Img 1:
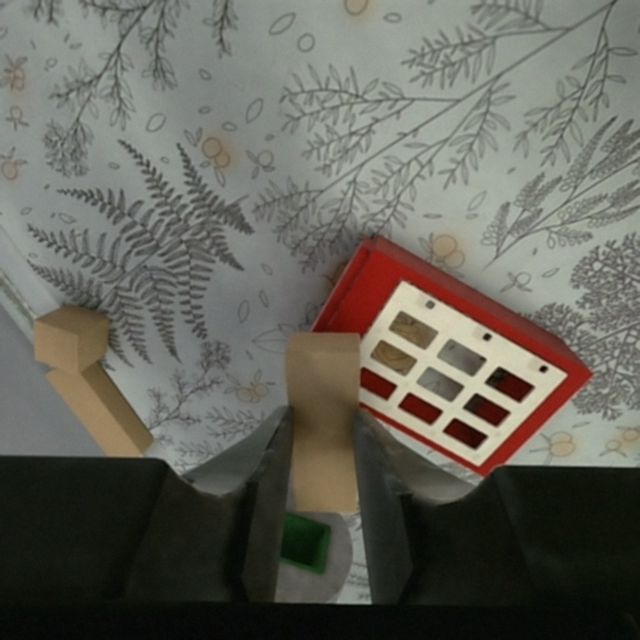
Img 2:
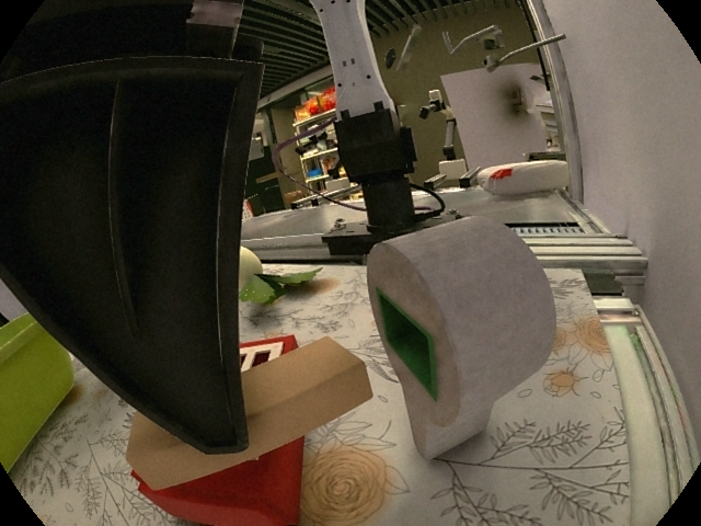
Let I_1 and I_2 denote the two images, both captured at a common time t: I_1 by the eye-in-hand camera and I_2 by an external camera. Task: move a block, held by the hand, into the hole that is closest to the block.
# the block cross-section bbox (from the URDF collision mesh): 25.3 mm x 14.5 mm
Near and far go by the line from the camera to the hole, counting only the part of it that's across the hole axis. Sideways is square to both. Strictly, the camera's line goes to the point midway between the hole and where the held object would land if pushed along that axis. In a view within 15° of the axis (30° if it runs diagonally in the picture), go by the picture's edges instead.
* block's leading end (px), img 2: (349, 364)
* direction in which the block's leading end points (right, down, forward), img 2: [0.84, -0.31, 0.45]
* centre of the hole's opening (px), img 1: (287, 536)
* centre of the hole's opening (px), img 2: (403, 339)
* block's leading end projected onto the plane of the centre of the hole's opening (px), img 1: (317, 523)
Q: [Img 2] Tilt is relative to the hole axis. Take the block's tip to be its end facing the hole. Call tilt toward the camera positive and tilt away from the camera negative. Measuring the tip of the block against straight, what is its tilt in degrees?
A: -13°
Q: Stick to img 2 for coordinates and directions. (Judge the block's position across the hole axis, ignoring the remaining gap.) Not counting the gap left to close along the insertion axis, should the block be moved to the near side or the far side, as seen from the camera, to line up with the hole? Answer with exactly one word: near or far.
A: near
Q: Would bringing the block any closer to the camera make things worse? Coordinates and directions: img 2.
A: No
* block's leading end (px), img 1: (326, 498)
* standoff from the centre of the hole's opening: 15.6 mm
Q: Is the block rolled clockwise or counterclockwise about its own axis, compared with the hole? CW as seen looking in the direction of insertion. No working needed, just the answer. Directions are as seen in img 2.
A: counterclockwise
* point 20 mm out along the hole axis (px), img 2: (338, 364)
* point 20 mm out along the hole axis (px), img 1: (297, 502)
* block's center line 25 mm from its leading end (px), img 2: (281, 397)
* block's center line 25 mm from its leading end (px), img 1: (325, 452)
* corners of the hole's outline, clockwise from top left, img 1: (259, 506), (325, 527), (318, 569), (245, 545)
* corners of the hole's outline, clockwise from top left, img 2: (378, 292), (427, 337), (432, 393), (388, 340)
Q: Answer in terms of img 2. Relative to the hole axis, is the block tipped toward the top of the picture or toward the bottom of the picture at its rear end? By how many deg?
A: down, 7 degrees
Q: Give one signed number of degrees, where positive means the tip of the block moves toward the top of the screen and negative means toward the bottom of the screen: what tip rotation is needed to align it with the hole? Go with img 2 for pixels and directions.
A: -7
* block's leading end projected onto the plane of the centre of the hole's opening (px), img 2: (392, 347)
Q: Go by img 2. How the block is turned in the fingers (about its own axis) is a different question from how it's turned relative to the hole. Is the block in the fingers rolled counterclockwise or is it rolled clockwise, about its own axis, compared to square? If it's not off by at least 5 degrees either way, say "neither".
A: neither
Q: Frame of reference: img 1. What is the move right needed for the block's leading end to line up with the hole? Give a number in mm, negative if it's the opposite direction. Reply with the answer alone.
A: -10.6
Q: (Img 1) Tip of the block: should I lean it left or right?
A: Left.
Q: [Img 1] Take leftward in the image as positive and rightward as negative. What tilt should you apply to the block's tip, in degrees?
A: 15°
